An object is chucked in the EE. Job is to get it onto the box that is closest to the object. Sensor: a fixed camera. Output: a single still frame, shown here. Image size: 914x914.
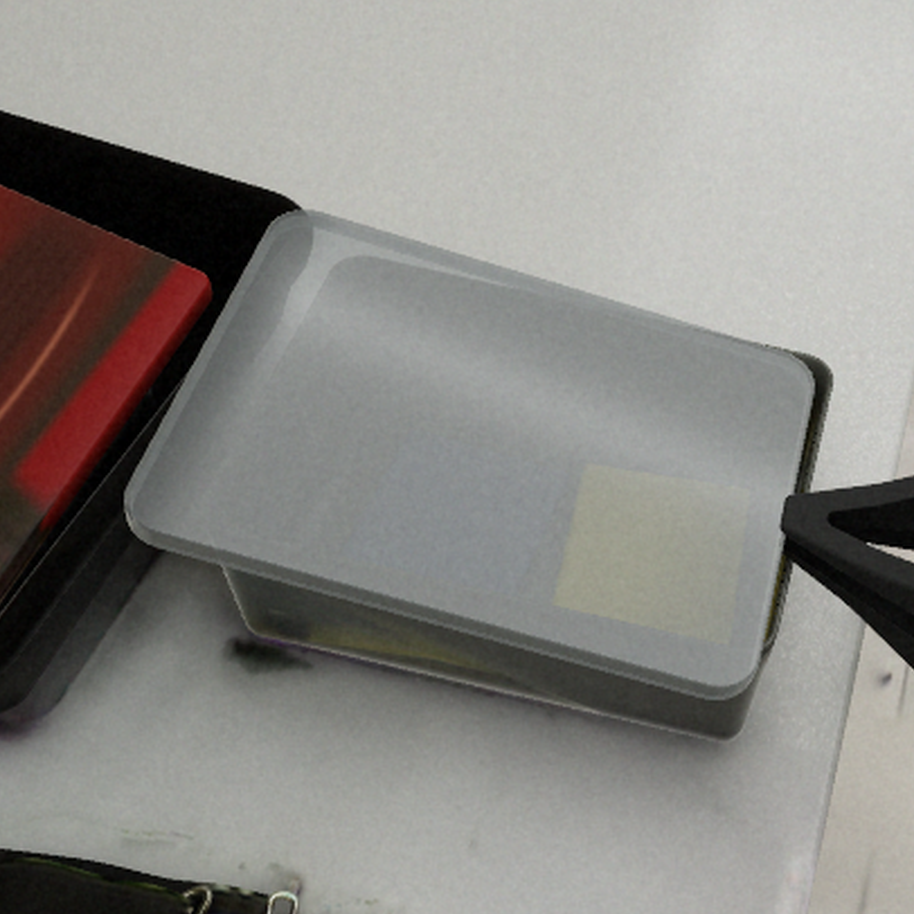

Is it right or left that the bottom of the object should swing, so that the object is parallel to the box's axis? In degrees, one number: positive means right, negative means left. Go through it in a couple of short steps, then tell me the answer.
Bottom at (499, 446)
10 mm back along its center line: (502, 429)
If it were straight, that would be at (498, 427)
The difference has a component of 3.4 px right
At about 3.03 px/mm, that's 3.4 / 3.03 = 1.1 mm
Its upper end leans asin(1.1 / 10) = 6° that way, so its bottom points left
=> 6
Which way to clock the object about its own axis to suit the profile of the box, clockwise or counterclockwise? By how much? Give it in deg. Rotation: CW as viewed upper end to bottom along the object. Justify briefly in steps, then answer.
Across its bottom, its midline runs from (203, 360) to (784, 528)
Matched to the box, that would run from (206, 354) to (782, 534)
So it's rolled about 1° counterclockwise
=> Clockwise, 1°
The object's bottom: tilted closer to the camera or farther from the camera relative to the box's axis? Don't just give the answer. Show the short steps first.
Bottom at (499, 446)
10 mm back along its center line: (502, 429)
If it were straight, that would be at (498, 427)
The difference has a component of 1.8 px closer to the camera
At about 2.3 px/mm, that's 1.8 / 2.3 = 0.8 mm
Its upper end leans asin(0.8 / 10) = 5° that way, so its bottom points farther from the camera
=> Farther
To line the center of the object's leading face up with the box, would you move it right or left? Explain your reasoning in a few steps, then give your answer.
Bottom at (499, 446), box at (538, 436)
Gap along the axis ≈ 17.5 mm
Pushed straight on, it lands at (500, 477)
Its miss has a component of 38.3 px left
Scale that way ≈ 2.86 px/mm
Offset = 38.3 / 2.86 = 13.4 mm
=> Right
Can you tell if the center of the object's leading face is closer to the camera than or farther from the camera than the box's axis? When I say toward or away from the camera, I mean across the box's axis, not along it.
Closer
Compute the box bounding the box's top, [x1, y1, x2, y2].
[185, 248, 839, 662]
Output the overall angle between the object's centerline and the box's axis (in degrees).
8°
